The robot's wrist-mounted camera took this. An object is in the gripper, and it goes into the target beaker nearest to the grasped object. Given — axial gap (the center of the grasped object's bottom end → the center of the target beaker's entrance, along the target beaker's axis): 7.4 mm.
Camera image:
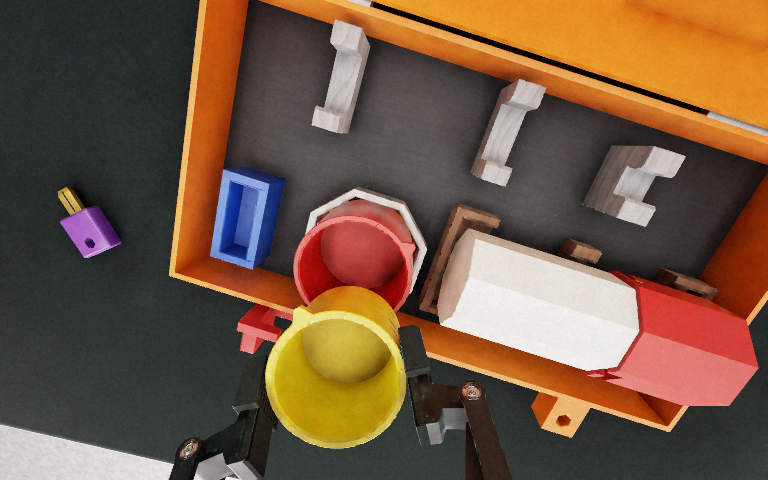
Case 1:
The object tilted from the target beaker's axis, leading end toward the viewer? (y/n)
no
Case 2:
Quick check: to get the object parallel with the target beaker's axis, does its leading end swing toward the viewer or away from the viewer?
toward
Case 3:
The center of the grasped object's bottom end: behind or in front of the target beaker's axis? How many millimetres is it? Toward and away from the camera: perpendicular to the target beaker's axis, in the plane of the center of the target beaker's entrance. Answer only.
behind, 26.7 mm
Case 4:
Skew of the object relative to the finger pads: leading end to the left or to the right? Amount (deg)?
0°
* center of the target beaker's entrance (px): [352, 274]
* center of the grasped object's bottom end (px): [349, 336]
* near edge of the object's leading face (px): [367, 288]
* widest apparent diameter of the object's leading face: 103 px
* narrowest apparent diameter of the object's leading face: 100 px
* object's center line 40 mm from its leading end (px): [337, 376]
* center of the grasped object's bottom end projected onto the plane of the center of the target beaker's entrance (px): [352, 327]
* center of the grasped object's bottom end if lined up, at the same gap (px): [349, 281]
